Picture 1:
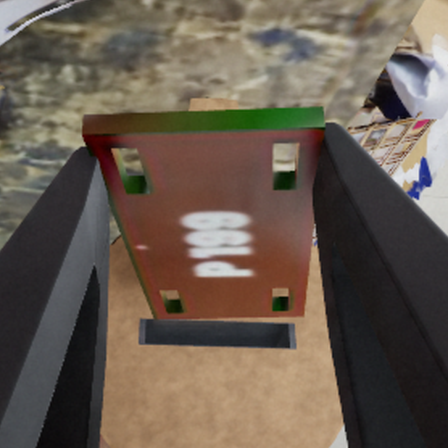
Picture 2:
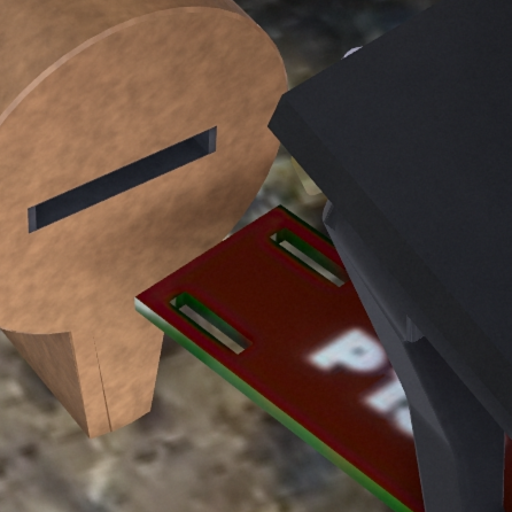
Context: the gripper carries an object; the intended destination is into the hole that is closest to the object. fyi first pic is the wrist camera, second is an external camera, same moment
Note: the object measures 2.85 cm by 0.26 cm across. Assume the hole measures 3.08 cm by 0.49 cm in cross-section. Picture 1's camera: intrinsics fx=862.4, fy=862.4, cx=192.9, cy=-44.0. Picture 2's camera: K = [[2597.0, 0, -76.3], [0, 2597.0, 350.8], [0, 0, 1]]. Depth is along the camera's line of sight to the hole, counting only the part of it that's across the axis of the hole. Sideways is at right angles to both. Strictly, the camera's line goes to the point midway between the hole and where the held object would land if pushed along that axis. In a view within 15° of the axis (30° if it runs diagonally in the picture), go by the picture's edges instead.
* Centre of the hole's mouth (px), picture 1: [217, 333]
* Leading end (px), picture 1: [228, 311]
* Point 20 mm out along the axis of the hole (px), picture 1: [229, 302]
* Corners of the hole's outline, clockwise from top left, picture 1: [145, 319], [288, 324], [290, 348], [145, 343]
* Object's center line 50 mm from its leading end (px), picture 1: [215, 214]
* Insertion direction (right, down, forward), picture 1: [-0.09, 0.64, 0.76]
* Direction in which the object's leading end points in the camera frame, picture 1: [0.07, 0.61, 0.79]
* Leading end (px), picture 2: [208, 256]
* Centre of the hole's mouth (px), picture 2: [123, 179]
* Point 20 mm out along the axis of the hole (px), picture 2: [196, 259]
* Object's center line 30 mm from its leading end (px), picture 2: [355, 365]
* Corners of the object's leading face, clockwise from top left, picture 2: [134, 296], [280, 204], [280, 217], [135, 309]
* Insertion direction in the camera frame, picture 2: [-0.49, -0.63, 0.61]
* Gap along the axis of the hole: 22 mm
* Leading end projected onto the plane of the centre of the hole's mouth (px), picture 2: [125, 166]
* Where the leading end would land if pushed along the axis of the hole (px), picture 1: [215, 346]
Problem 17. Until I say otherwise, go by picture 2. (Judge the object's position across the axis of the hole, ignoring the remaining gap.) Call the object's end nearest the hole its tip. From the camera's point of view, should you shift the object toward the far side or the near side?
The far side
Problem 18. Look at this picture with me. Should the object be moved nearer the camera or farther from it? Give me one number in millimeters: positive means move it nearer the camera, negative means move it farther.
-2 mm
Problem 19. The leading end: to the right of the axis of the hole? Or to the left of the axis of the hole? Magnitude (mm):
Right, 2 mm
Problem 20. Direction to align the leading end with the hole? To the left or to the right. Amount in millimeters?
Left, 2 mm
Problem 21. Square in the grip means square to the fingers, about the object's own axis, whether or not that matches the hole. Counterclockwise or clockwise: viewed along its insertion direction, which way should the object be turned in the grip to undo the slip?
It should be turned counterclockwise in the grip.
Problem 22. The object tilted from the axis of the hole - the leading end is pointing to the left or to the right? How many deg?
Left, 9 degrees
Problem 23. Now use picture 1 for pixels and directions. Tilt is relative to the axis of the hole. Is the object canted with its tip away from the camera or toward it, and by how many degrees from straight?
Tip away from the camera, 6°
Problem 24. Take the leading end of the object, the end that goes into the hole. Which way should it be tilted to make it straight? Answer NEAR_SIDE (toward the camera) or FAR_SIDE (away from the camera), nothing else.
NEAR_SIDE
